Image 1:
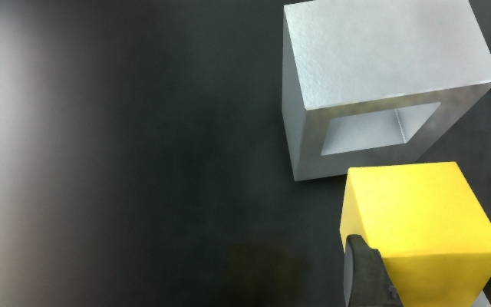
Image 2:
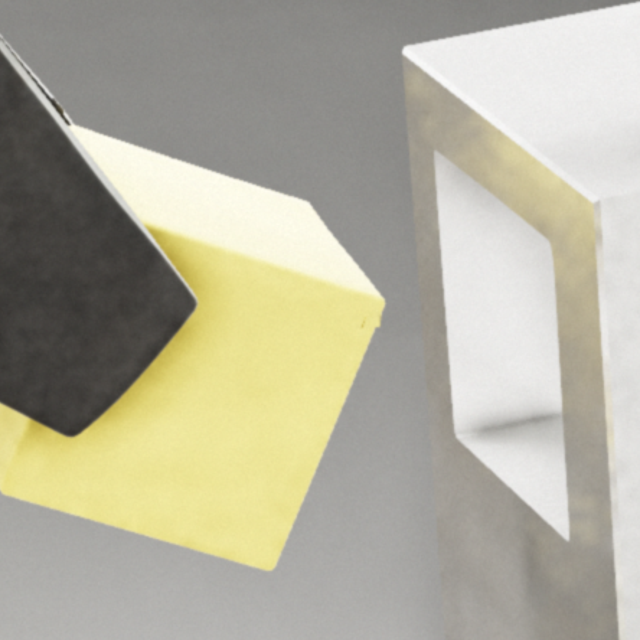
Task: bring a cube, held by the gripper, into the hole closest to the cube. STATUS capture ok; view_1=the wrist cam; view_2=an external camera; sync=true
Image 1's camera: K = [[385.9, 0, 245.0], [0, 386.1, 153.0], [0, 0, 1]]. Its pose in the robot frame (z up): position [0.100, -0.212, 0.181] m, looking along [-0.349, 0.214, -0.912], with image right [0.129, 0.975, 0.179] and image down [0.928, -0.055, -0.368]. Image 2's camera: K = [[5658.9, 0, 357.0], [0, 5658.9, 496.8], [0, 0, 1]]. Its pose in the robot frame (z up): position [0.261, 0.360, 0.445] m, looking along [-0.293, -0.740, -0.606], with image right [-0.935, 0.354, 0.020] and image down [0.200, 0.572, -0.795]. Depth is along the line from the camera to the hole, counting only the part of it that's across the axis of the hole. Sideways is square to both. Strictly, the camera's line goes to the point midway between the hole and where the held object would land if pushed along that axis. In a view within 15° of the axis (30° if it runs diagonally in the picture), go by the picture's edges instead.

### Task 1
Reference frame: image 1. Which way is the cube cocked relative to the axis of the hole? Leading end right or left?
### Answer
left
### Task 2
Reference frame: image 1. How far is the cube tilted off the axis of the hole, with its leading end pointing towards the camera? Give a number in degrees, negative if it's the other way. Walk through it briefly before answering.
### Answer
If it were straight, the cube would be seen about 80° from end-on
It's seen about 53° from end-on
Its back end leans 80 - 53 = 27° closer to the camera, so its leading end points farther from the camera
Final answer: -27
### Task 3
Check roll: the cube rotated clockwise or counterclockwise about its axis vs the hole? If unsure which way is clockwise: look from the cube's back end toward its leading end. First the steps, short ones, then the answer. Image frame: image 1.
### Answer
Across its leading end, its midline runs from [342, 200] to [442, 195]
Matched to the hole, that would run from [342, 201] to [442, 194]
So it's rolled about 2° clockwise
Final answer: clockwise
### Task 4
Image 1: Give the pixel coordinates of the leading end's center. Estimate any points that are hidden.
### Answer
[392, 197]
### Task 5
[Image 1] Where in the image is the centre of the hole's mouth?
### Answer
[373, 131]
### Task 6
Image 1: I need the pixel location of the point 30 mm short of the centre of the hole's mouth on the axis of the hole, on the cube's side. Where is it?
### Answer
[394, 209]
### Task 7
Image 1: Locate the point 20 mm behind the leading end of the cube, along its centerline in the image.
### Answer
[410, 246]
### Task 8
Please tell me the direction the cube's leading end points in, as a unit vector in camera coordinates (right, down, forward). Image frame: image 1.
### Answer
[0.00, -0.68, 0.73]
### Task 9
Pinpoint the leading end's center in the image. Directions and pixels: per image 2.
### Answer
[294, 385]
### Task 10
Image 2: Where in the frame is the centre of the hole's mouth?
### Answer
[501, 342]
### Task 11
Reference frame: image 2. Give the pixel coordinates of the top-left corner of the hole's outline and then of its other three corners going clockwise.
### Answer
[433, 146], [552, 243], [571, 544], [454, 435]
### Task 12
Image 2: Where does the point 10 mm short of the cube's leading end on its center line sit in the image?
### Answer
[217, 361]
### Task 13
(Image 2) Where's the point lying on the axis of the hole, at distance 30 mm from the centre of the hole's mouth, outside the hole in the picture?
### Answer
[259, 392]
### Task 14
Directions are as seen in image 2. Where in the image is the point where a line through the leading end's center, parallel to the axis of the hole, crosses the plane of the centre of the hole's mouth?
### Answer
[502, 342]
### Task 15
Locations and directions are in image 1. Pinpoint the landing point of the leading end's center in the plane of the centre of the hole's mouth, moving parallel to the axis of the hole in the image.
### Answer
[374, 131]
